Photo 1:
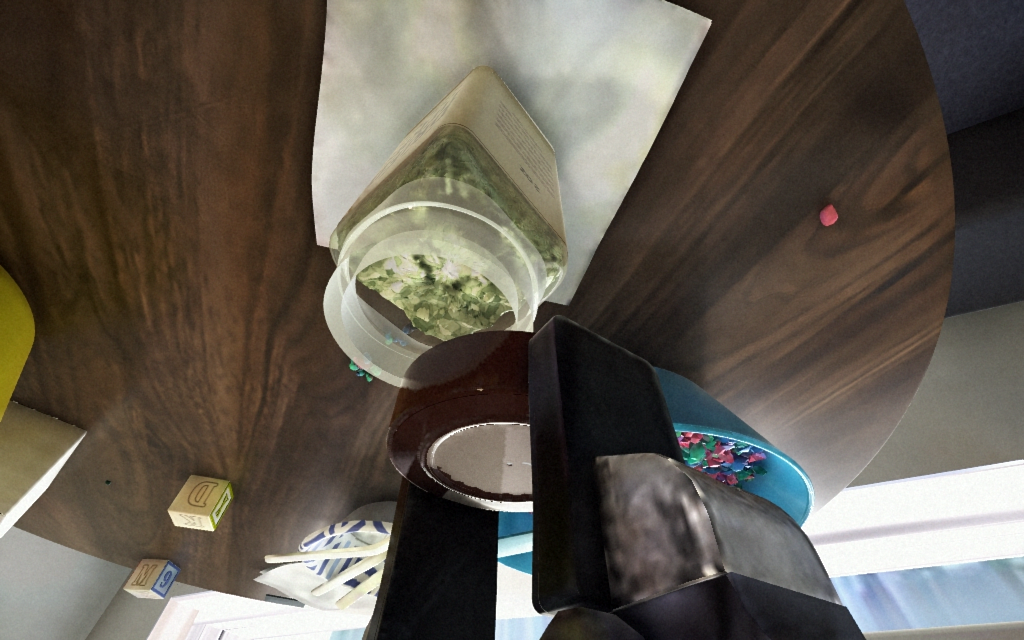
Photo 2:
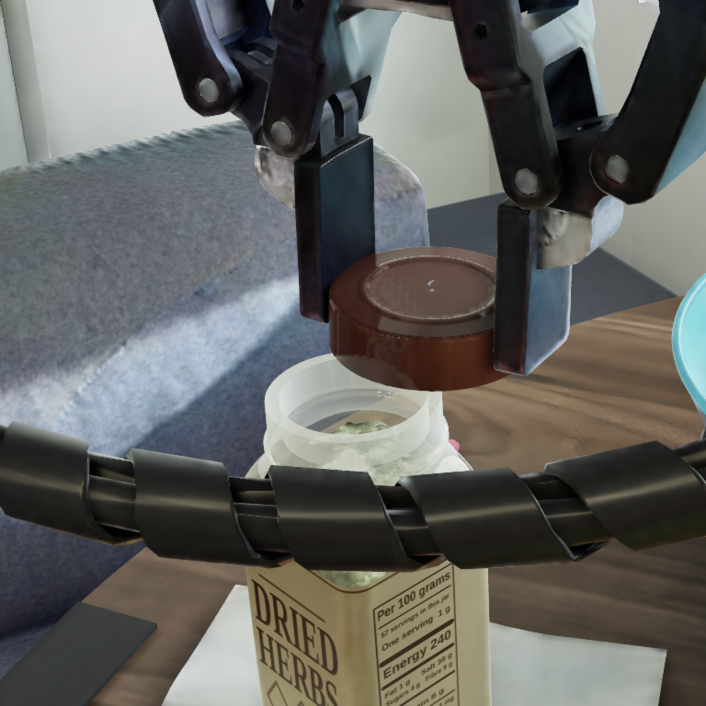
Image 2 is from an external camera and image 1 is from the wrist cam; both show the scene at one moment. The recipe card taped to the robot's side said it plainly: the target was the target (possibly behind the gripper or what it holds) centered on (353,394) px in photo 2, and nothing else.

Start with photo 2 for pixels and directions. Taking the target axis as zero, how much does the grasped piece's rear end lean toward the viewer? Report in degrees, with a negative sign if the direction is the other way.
0
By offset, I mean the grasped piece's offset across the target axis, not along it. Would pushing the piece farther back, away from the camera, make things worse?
Yes
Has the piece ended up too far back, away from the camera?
Yes
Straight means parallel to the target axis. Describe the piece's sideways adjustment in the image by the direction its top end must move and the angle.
Left, 3°
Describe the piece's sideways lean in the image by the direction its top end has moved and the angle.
Right, 3°
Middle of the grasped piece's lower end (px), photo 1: [512, 407]
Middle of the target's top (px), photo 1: [430, 329]
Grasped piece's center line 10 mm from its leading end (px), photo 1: [509, 452]
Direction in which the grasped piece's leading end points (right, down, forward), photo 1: [0.04, -0.69, 0.73]
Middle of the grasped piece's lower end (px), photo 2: [430, 340]
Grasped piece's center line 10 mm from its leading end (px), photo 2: [431, 299]
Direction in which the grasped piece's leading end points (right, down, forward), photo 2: [0.00, 0.87, 0.49]
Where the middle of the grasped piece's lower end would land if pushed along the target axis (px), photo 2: [431, 354]
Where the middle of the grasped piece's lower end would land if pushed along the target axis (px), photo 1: [512, 393]
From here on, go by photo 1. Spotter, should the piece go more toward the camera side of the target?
Yes
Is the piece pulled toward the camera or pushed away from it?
pushed
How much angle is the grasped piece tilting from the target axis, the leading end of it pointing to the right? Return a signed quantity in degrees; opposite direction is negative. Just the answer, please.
0
